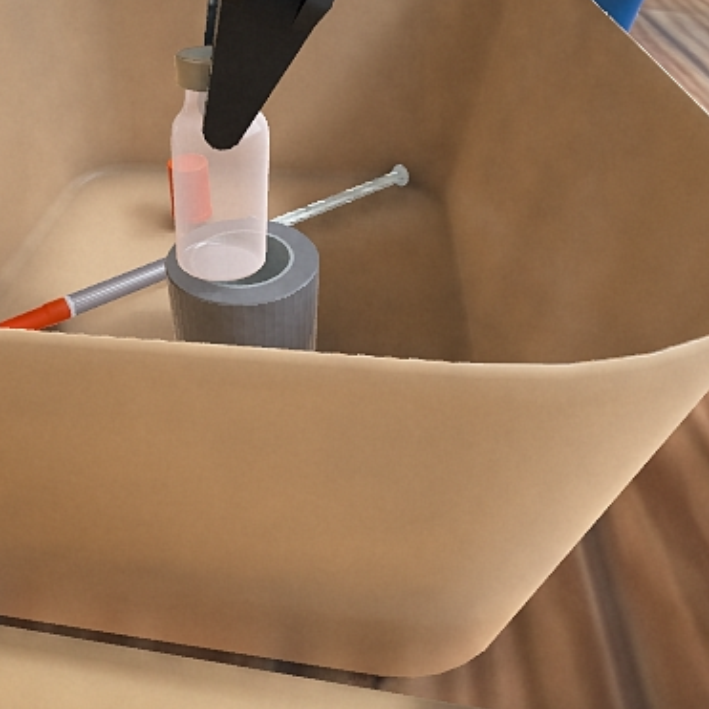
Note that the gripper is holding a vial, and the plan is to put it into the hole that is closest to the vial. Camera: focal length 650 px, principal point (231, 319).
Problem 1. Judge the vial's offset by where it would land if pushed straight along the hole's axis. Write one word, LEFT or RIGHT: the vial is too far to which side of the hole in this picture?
LEFT

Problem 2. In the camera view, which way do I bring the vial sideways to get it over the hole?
To the right

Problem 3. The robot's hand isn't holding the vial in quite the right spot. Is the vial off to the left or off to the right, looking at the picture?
It's off to the left.

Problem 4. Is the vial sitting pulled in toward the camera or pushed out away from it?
Pulled in toward the camera, 6.1 mm.

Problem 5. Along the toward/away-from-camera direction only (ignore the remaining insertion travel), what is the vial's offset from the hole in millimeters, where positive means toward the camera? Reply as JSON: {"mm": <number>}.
{"mm": 6.1}

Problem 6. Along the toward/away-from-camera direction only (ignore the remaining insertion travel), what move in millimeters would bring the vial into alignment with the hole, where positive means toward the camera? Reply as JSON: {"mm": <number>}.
{"mm": -6.1}

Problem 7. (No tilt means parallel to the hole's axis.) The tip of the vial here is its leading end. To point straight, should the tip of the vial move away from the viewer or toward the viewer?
away

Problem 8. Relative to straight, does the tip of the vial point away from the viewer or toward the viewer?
toward

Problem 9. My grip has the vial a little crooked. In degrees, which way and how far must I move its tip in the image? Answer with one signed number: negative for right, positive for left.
-3°

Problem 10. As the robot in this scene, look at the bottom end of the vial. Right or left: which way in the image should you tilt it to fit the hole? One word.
right
